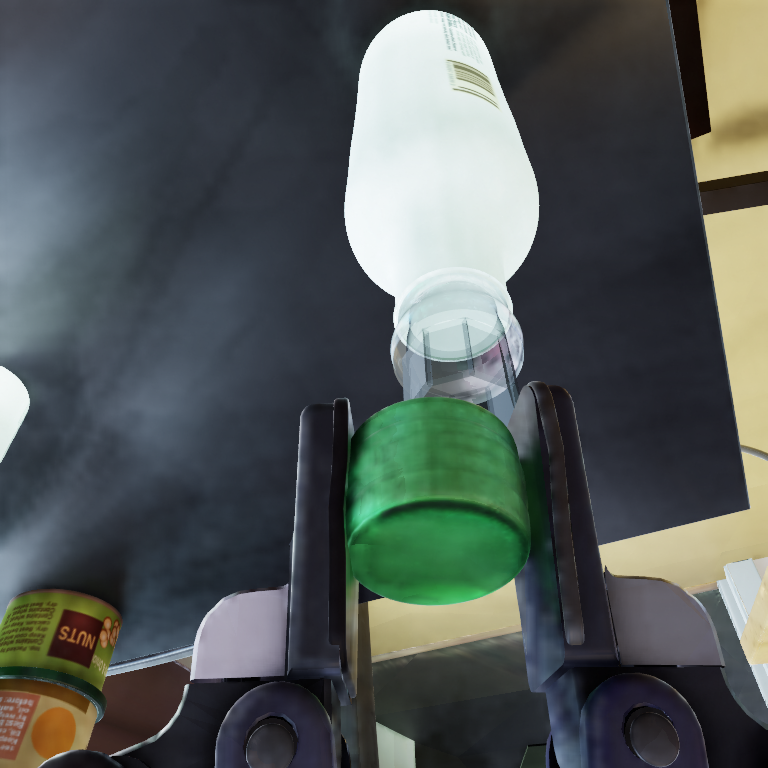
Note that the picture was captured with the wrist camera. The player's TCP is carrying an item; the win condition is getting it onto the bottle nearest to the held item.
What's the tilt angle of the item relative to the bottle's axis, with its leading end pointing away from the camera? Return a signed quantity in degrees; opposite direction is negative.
3

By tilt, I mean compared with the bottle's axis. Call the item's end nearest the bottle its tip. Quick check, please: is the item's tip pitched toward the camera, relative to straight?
No

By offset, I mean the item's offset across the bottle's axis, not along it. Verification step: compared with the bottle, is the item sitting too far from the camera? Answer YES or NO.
NO

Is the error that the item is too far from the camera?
No
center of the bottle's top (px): (464, 414)
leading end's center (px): (430, 456)
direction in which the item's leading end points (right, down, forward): [0.00, -0.66, 0.75]
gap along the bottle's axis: 17 mm
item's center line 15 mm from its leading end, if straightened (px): (436, 544)
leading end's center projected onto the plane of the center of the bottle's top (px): (424, 379)
